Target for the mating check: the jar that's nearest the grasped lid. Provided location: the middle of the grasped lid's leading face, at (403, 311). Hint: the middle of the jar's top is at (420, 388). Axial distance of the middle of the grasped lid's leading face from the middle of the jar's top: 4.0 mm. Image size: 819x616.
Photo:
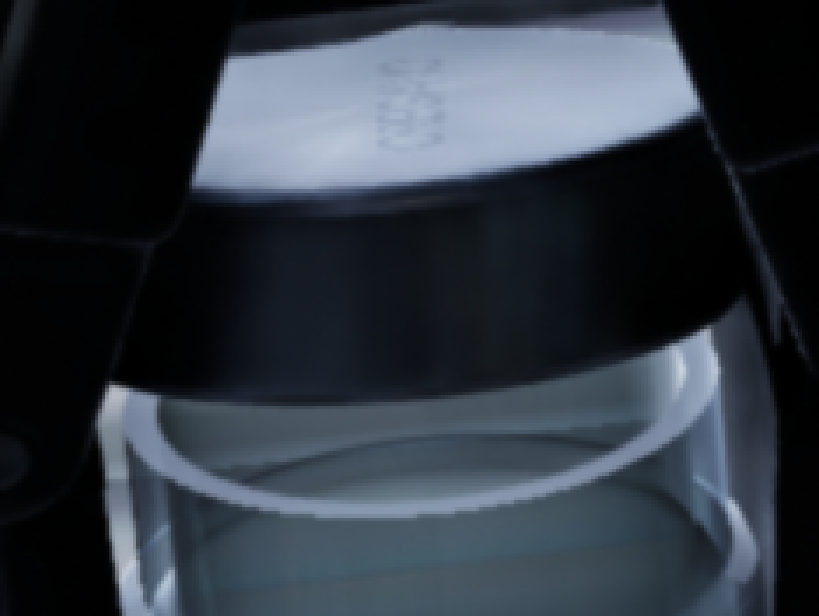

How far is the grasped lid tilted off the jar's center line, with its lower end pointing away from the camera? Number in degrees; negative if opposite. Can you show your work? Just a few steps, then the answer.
If it were straight, the grasped lid would be seen about 66° from end-on
It's seen about 75° from end-on
Its top leans 75 - 66 = 9° away from the camera, so its lower end points towards the camera
Answer: -9

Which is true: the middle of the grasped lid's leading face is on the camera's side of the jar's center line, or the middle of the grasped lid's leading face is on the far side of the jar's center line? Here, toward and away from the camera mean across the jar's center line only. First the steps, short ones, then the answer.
Lower end at (403, 311), jar at (420, 388)
Gap along the axis ≈ 4.0 mm
Pushed straight on, it lands at (408, 368)
Its miss has a component of 21.5 px away from the camera
Scale that way ≈ 6.34 px/mm
Offset = 21.5 / 6.34 = 3.4 mm
Answer: far side

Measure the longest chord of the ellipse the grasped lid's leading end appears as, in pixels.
692 px

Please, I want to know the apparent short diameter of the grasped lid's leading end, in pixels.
176 px

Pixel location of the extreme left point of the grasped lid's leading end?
(58, 342)

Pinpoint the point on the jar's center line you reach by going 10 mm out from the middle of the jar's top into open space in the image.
(407, 246)

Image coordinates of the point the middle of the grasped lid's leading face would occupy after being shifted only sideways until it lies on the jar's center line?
(415, 331)

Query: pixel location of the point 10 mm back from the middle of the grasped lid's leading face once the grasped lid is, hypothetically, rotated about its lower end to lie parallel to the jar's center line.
(390, 168)

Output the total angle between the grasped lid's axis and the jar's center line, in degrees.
9 degrees
